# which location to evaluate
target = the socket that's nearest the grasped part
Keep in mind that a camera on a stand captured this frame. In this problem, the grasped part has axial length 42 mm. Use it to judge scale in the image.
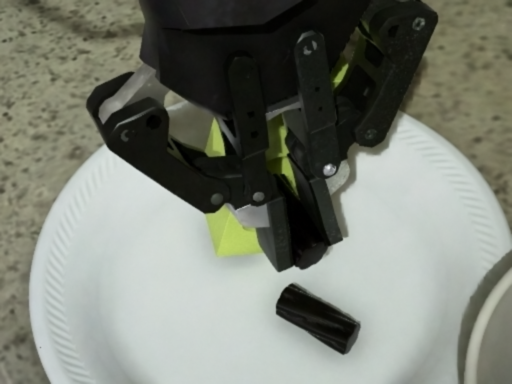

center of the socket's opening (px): [278, 170]
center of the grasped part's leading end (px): [268, 184]
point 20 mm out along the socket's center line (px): [290, 206]
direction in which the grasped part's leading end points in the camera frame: [-0.44, -0.71, 0.55]
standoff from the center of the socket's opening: 5.8 mm
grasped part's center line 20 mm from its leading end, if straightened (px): [280, 221]
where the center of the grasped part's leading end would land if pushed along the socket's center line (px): [265, 174]
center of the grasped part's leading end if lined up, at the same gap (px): [281, 180]

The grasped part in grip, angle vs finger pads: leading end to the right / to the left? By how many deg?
2.0° left

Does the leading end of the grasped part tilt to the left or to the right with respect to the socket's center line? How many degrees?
12.2° left

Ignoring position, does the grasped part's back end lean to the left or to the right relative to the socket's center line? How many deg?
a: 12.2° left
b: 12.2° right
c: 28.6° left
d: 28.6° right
b
